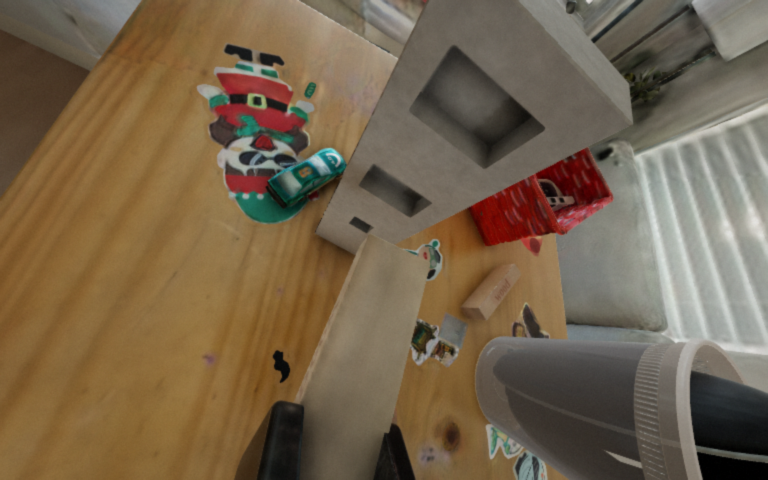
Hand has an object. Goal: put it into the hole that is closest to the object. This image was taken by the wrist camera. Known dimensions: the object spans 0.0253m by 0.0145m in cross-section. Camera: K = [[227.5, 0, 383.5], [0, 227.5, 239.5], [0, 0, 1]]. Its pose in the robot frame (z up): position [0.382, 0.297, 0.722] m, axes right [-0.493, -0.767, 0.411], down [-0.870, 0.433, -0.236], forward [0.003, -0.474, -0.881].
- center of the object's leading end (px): [393, 253]
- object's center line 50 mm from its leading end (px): [343, 403]
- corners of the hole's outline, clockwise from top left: [372, 163], [432, 203], [410, 217], [358, 185]
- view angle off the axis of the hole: 55.2 degrees
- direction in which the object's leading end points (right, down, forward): [0.31, -0.84, 0.45]
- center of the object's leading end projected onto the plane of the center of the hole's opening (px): [416, 198]
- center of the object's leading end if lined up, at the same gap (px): [369, 246]
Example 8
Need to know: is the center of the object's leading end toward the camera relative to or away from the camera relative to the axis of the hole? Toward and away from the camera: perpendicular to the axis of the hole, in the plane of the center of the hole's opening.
toward
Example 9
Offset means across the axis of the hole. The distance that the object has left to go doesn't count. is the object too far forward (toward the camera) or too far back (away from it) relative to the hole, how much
too far forward, 3 mm
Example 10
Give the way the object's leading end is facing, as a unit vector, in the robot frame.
[0.58, -0.81, -0.08]
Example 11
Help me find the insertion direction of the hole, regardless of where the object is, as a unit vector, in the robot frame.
[0.55, -0.83, 0.00]
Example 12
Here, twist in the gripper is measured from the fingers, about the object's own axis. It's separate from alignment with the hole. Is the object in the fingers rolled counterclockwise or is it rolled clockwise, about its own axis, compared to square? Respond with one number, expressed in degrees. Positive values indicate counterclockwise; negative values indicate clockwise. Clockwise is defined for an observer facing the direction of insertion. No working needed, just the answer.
+10.9
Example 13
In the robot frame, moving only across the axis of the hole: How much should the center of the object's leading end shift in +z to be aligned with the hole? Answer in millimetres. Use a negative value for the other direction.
-6
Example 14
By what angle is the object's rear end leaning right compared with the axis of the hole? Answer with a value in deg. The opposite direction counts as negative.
+3.0
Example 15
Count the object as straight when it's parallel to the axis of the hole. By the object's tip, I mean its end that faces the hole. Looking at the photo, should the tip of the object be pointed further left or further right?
It should be pointed further right.
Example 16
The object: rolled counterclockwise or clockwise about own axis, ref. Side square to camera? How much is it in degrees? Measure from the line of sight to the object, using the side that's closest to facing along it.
clockwise, 15.9 degrees
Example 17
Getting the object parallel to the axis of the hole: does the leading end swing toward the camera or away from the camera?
toward
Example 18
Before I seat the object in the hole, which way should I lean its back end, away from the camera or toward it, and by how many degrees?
Away from the camera, by 3.7 degrees.
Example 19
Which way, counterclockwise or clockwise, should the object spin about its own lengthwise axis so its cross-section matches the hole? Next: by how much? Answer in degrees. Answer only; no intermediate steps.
clockwise, 5.1 degrees
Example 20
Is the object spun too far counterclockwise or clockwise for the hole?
Counterclockwise
